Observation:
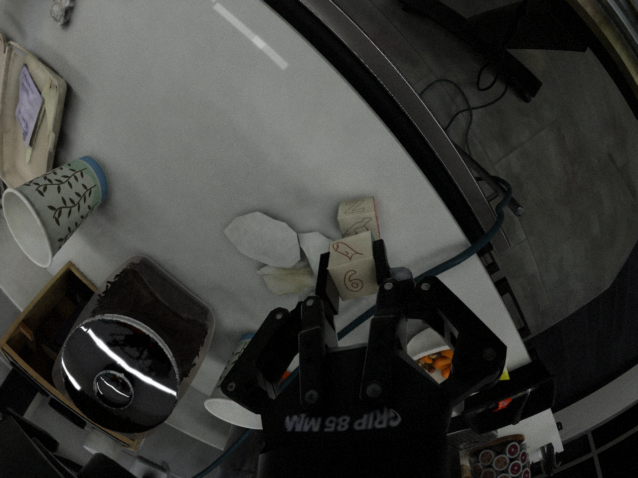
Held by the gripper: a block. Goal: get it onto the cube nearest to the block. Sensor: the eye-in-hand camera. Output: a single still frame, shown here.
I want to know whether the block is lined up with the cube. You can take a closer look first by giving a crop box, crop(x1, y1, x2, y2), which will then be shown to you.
crop(290, 190, 410, 310)
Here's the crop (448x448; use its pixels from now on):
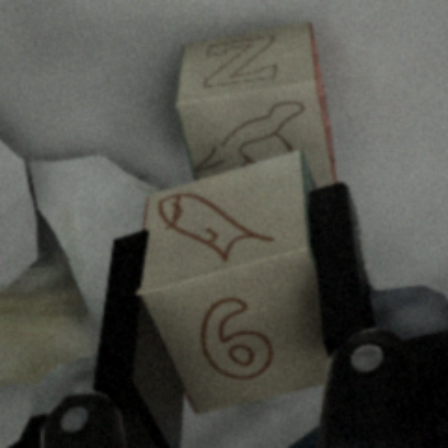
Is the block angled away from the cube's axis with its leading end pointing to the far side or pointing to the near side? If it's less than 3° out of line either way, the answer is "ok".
ok
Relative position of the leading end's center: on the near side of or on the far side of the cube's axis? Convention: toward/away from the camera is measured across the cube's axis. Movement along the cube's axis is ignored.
Near side
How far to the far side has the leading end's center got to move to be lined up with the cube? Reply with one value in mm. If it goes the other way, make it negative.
1.6
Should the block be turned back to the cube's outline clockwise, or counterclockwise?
clockwise
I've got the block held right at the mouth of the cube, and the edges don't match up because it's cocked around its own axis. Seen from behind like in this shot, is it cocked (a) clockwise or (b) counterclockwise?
b
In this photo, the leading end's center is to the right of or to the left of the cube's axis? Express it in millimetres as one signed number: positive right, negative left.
-1.6
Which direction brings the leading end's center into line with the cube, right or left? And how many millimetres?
Right, 1.6 mm
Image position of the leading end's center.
(250, 233)
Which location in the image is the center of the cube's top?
(258, 152)
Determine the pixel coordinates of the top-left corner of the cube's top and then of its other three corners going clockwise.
(173, 104), (318, 80), (339, 198), (203, 219)
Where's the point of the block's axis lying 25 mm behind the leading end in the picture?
(249, 320)
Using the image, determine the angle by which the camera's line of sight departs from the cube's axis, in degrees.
32°
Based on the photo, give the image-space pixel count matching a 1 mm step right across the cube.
4.7
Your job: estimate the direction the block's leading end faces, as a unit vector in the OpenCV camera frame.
[0.11, -0.55, 0.83]
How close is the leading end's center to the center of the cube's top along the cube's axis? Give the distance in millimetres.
31.4 mm
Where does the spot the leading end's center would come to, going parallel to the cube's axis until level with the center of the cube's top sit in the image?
(251, 146)
